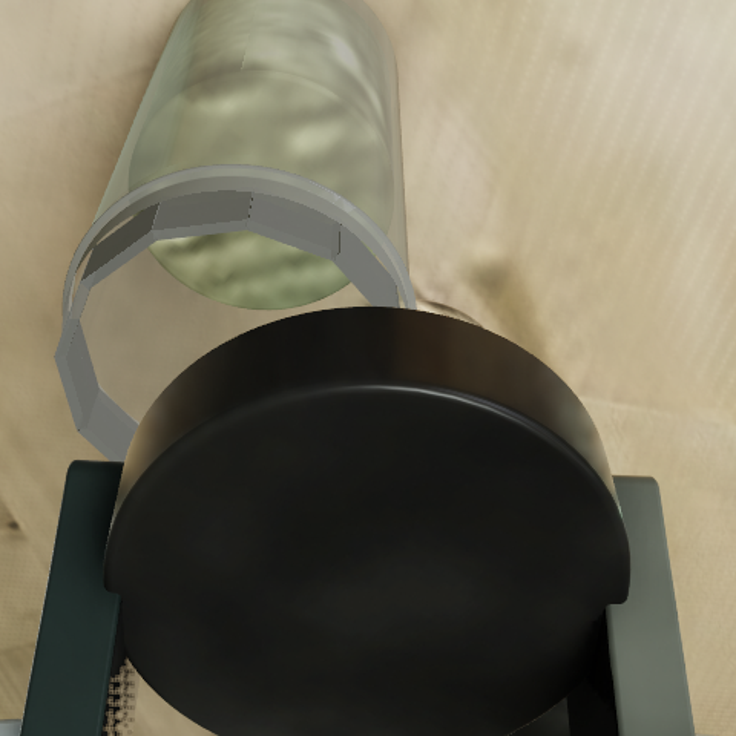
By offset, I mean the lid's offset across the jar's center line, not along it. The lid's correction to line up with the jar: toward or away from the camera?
Away

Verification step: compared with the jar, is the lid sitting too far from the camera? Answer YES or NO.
NO

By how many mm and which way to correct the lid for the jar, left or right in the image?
16 mm left

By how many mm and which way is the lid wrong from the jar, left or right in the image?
16 mm right
